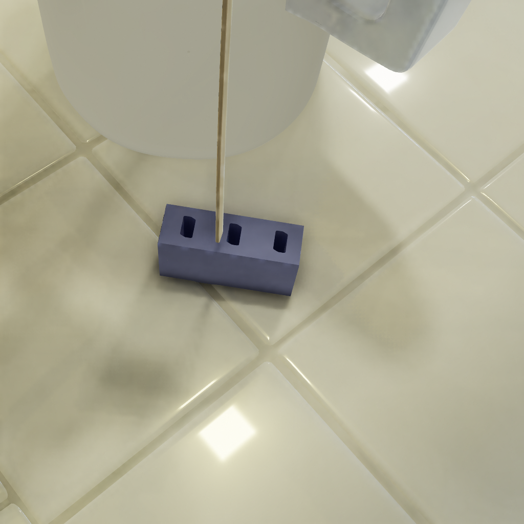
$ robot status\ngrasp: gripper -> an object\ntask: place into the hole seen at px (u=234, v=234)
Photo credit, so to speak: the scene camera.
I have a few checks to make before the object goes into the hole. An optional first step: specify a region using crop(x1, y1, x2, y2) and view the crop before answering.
crop(170, 160, 270, 260)
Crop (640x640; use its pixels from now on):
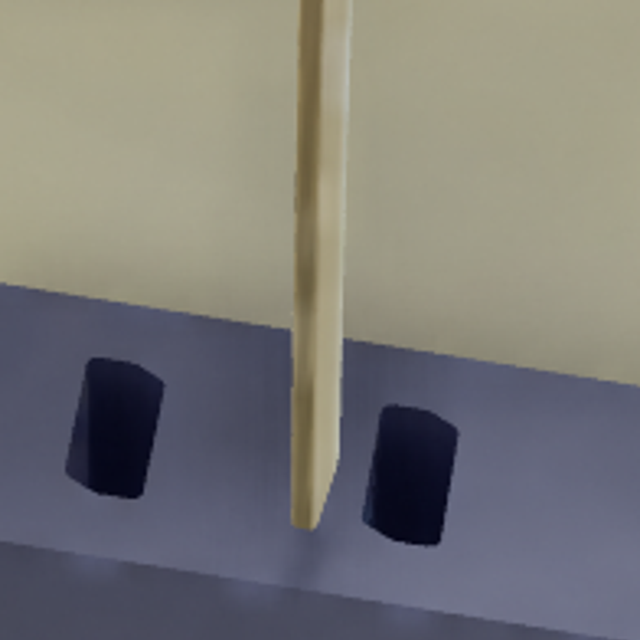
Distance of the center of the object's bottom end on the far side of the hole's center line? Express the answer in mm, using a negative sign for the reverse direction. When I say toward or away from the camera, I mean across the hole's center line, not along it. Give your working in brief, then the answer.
Bottom at (315, 492), hole at (411, 475)
Gap along the axis ≈ 5.8 mm
Pushed straight in, it lands at (311, 543)
Its miss has a component of 77.7 px towards the camera
Scale that way ≈ 16.21 px/mm
Offset = 77.7 / 16.21 = 4.8 mm
Answer: -4.8
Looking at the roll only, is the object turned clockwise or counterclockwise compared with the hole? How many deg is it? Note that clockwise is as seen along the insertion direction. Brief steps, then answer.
Across its bottom, its midline runs from (303, 488) to (327, 495)
Matched to the hole, that would run from (303, 490) to (327, 493)
So it's rolled about 7° clockwise
Answer: clockwise, 7°
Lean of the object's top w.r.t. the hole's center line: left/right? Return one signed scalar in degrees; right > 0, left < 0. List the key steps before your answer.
Bottom at (315, 492)
30 mm back along its center line: (332, 177)
If it were straight, that would be at (338, 188)
The difference has a component of 6.7 px left
At about 20.93 px/mm, that's 6.7 / 20.93 = 0.3 mm
Its top leans asin(0.3 / 30) = 1° that way, so its bottom points right
Answer: -1
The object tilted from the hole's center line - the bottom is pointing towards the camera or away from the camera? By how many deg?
towards, 1°
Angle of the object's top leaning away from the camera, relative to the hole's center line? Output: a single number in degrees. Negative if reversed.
1
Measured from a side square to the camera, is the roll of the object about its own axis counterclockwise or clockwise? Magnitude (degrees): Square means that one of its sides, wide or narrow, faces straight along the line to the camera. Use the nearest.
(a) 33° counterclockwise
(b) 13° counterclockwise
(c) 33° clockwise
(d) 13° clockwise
d
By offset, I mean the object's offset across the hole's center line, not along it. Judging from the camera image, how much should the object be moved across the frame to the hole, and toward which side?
5.1 mm toward the right
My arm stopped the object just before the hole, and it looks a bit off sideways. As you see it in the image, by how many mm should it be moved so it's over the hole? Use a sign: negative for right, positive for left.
-5.1 mm
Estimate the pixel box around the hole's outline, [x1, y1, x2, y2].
[362, 404, 458, 546]
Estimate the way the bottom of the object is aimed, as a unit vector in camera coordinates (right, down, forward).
[-0.08, 0.47, 0.88]
